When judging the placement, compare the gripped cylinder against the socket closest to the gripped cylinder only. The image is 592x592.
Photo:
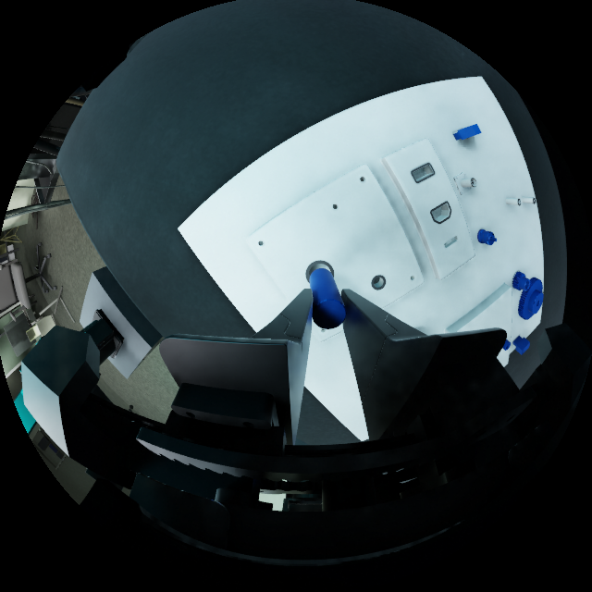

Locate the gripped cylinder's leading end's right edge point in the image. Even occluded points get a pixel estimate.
(332, 276)

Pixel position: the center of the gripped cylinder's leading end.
(321, 279)

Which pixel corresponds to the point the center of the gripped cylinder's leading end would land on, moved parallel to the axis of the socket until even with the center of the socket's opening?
(319, 271)

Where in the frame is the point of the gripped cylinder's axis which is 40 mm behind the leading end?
(327, 306)

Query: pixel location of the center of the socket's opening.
(319, 274)

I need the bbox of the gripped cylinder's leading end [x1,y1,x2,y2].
[309, 267, 333, 290]

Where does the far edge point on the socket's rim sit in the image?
(322, 284)

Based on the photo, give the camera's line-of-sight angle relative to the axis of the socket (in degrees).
17 degrees

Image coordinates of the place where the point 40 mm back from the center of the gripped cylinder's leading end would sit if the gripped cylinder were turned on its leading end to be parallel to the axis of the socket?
(326, 304)

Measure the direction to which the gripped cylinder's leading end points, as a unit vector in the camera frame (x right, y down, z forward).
[0.04, -0.41, 0.91]

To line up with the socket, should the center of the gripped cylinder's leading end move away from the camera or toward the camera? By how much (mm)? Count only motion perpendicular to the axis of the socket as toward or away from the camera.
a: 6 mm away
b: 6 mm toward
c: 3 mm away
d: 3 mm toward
c

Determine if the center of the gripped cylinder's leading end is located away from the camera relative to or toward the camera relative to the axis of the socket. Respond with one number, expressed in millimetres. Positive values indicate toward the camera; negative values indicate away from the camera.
3
